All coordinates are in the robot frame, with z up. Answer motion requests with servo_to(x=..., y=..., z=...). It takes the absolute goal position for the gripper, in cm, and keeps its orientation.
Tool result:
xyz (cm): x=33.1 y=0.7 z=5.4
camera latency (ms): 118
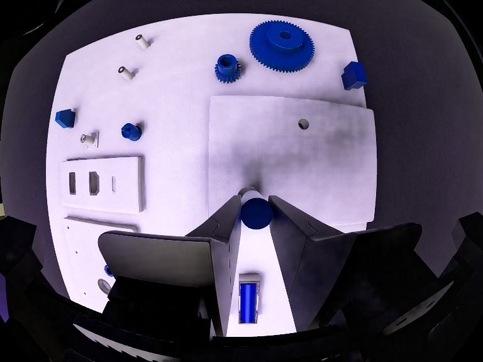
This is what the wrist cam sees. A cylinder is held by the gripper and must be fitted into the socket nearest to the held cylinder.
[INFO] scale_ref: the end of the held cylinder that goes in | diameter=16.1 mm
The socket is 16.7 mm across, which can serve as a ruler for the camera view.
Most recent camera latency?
118 ms
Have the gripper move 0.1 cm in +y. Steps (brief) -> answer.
Now at x=33.1 y=0.7 z=5.4
Move by x=0.0 y=0.1 z=0.0
x: 33.1 + 0.0 = 33.1
y: 0.7 + 0.1 = 0.8
z: 5.4 + 0.0 = 5.4
Answer: servo_to(x=33.1, y=0.8, z=5.4)
